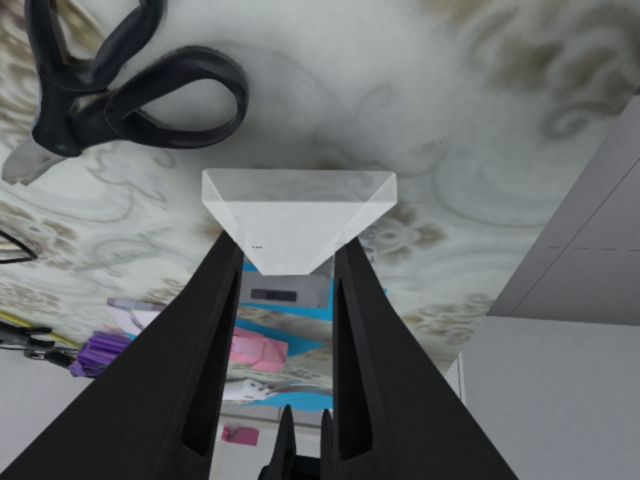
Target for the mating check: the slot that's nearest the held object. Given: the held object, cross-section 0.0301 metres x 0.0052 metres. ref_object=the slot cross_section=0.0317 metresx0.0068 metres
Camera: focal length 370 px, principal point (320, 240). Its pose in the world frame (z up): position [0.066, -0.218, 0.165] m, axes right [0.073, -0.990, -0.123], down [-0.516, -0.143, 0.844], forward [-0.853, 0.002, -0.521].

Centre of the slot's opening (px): (273, 295)
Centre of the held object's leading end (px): (285, 271)
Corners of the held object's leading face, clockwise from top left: (262, 267), (308, 267), (308, 274), (262, 275)
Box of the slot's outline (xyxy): [250, 288, 297, 301]
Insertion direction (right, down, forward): [0.18, 0.19, 0.97]
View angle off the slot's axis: 17°
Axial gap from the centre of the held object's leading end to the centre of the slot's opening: 5.2 mm
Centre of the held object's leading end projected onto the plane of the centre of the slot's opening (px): (287, 272)
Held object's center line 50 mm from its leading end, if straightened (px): (260, 261)
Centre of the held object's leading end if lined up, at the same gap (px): (271, 294)

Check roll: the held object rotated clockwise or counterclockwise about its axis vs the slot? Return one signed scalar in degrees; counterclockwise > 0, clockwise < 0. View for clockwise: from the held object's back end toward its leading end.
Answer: 5

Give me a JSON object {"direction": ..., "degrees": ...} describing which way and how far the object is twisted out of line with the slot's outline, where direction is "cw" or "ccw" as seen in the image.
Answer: {"direction": "ccw", "degrees": 5}

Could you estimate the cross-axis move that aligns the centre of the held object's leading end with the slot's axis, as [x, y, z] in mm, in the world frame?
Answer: [-7.5, 7.0, 14.8]

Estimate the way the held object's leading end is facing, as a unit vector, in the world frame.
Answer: [-0.92, 0.08, -0.37]

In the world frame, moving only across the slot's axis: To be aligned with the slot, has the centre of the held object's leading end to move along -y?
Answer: No

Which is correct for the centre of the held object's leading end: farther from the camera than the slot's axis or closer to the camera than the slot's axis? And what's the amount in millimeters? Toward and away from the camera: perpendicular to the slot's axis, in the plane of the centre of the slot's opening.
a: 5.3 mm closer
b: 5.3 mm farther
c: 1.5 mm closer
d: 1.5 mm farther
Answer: a

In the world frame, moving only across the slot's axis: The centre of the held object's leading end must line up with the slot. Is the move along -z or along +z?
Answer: +z

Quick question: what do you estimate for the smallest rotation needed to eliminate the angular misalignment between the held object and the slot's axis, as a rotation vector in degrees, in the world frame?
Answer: [-6, 0, 15]

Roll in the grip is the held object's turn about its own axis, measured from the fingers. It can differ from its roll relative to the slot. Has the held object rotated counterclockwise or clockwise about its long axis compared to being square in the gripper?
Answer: Counterclockwise

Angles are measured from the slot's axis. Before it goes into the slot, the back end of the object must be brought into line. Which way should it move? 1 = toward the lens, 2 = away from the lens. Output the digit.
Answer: 2

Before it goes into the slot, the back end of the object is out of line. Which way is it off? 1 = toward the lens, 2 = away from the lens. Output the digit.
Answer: 1
